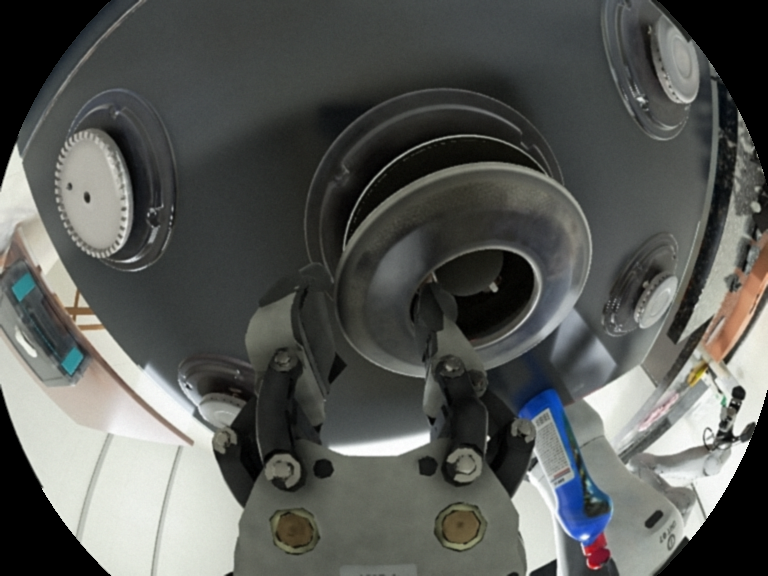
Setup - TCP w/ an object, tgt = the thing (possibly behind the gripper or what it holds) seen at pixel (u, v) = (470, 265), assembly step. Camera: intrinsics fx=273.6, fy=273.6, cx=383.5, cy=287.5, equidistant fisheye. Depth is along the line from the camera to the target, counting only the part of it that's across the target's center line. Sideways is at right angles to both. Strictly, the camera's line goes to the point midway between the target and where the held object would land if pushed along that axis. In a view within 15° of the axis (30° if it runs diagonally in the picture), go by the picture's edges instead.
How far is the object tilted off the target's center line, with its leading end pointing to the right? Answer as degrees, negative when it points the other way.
5
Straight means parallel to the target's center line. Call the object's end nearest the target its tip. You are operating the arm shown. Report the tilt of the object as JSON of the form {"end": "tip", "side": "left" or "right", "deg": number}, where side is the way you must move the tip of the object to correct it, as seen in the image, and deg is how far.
{"end": "tip", "side": "left", "deg": 5}
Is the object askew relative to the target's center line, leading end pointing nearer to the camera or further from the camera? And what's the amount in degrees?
4 degrees nearer
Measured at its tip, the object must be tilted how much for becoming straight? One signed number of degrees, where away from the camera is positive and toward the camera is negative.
+4°
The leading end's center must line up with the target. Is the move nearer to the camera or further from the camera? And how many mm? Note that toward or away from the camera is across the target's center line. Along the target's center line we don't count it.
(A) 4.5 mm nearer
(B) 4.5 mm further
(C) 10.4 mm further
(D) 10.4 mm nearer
A
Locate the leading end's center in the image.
(474, 300)
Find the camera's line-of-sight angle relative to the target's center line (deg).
37
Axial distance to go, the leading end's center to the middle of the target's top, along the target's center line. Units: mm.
20.3 mm
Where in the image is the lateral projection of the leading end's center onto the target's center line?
(484, 287)
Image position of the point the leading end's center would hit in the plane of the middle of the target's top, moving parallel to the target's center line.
(462, 278)
